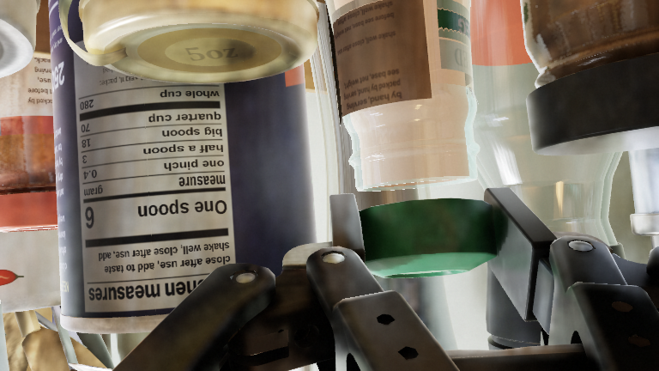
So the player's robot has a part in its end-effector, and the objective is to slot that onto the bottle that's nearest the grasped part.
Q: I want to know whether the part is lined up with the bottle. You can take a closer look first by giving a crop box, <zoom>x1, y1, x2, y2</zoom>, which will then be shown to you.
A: <zoom>330, 120, 580, 370</zoom>
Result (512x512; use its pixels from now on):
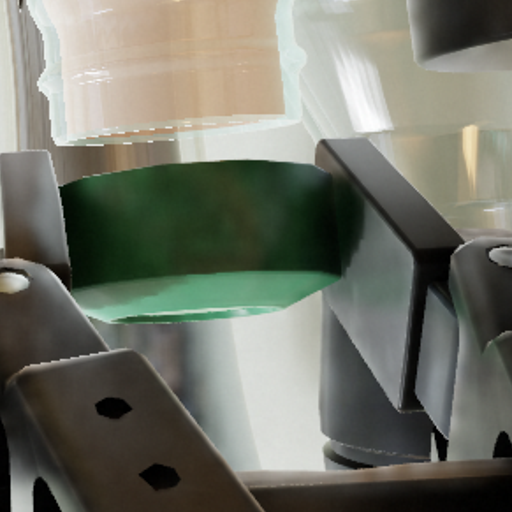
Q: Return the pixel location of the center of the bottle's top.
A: [175, 134]
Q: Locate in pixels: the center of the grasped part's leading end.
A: [181, 190]
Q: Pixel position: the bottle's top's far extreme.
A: [176, 140]
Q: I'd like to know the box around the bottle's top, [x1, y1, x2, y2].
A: [52, 120, 302, 146]
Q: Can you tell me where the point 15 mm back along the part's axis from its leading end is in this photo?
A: [192, 297]
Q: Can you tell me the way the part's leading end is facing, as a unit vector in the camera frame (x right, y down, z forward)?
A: [-0.06, -0.97, 0.23]
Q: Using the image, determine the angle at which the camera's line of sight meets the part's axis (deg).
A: 80°
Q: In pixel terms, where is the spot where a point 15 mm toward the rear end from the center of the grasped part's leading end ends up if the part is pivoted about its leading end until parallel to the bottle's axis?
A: [191, 297]
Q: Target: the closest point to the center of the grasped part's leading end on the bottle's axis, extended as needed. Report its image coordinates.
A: [180, 190]
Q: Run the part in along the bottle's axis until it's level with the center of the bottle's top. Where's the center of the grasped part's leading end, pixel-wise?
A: [176, 134]
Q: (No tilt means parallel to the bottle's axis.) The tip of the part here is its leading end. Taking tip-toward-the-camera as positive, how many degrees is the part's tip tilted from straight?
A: -10 degrees
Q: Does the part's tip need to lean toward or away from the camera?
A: It needs to lean toward the camera.
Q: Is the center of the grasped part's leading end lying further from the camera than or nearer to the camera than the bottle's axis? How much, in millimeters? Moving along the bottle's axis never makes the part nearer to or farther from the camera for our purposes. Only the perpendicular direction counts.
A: Unclear from this view: probably between 17 mm nearer and 3 mm further. A closer look or another angle would help.
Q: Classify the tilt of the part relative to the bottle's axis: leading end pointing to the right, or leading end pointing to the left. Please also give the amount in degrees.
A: 0°
